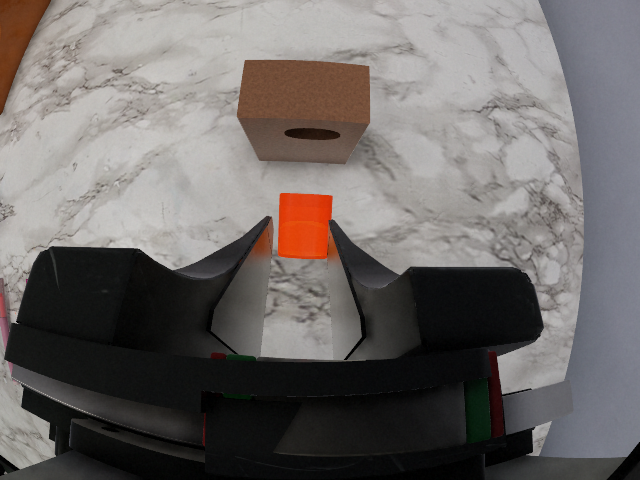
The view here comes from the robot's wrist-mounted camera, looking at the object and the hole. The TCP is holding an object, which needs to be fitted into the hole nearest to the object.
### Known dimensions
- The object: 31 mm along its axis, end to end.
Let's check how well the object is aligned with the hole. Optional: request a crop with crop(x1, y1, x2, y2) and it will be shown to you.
crop(180, 60, 400, 280)
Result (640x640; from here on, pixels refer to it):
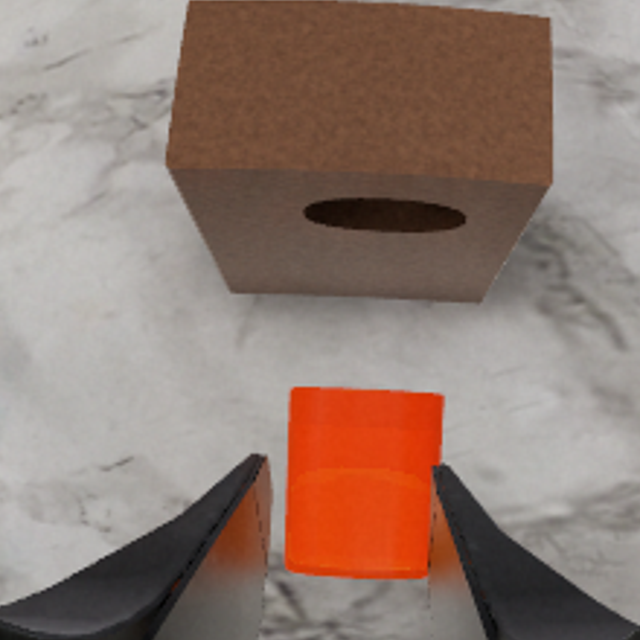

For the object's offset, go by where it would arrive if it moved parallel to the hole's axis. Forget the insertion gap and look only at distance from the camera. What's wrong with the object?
Too far from the camera.

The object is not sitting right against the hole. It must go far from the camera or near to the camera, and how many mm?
Near to the camera, by 4.5 mm.

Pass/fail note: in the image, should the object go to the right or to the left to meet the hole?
To the right

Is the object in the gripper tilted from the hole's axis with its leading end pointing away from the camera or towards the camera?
towards

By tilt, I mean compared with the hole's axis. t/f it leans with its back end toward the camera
false
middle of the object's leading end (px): (367, 390)
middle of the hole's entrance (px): (385, 216)
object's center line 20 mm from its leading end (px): (361, 508)
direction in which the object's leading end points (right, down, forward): [0.05, -0.99, -0.11]
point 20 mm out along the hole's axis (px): (379, 329)
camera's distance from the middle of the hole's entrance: 15.2 cm
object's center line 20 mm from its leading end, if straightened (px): (362, 509)
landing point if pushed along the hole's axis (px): (375, 224)
